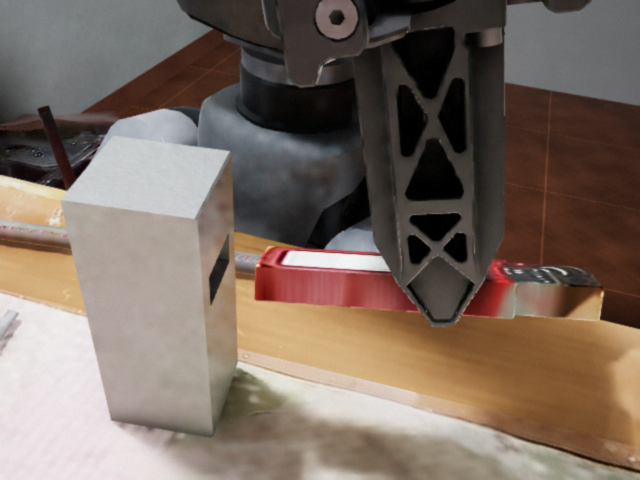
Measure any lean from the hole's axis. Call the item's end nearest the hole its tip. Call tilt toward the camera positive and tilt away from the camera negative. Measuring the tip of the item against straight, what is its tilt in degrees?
-4°
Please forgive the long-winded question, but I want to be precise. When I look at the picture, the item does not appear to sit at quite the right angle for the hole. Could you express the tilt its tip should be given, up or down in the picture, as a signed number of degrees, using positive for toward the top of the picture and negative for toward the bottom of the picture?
+5°
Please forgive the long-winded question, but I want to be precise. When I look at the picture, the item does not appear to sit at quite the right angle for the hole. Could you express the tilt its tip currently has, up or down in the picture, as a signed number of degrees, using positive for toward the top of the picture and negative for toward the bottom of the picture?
-5°
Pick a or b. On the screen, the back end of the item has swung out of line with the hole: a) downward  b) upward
b
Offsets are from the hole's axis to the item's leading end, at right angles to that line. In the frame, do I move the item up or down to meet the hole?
down
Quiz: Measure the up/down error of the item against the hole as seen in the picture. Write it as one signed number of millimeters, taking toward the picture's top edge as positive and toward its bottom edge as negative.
+0.7 mm
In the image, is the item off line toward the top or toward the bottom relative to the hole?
Toward the top
